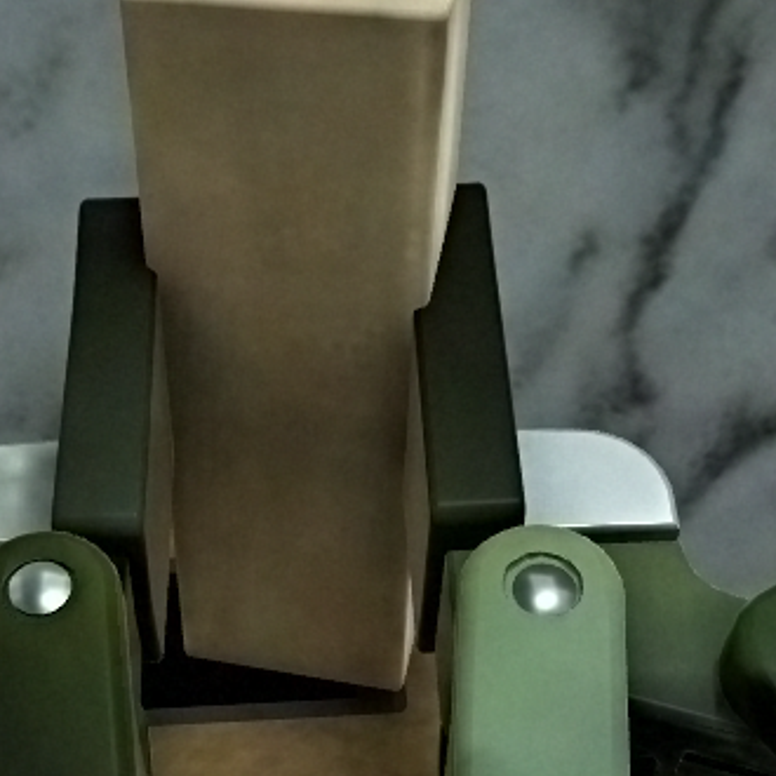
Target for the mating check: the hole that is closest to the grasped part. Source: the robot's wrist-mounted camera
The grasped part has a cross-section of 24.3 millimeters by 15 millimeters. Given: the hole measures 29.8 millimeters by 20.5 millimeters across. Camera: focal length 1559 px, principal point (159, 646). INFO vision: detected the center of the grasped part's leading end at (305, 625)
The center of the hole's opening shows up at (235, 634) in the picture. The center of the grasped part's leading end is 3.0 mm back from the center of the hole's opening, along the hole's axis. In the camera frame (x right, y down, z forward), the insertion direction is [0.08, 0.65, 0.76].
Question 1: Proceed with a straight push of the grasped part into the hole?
No. Roll the grasped part 16.0 deg anticlockwise, as seen from its rear end. Move the grasped part 0.008 m to the left. Then slide it straight in.

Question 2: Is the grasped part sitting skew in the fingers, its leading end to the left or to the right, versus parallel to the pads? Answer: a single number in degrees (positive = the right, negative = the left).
-0.2

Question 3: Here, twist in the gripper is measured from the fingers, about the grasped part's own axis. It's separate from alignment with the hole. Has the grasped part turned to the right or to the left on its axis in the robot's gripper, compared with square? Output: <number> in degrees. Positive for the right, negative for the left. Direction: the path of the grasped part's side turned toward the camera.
-13.2

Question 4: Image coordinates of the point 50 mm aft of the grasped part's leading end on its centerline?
(302, 252)

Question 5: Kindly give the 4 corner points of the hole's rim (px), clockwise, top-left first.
(108, 576), (358, 561), (374, 697), (105, 711)

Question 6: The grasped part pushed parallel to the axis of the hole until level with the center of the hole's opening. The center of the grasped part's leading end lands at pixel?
(305, 643)

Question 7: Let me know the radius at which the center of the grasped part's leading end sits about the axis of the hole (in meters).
0.008 m

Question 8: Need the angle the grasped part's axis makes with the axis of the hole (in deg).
0.3 deg
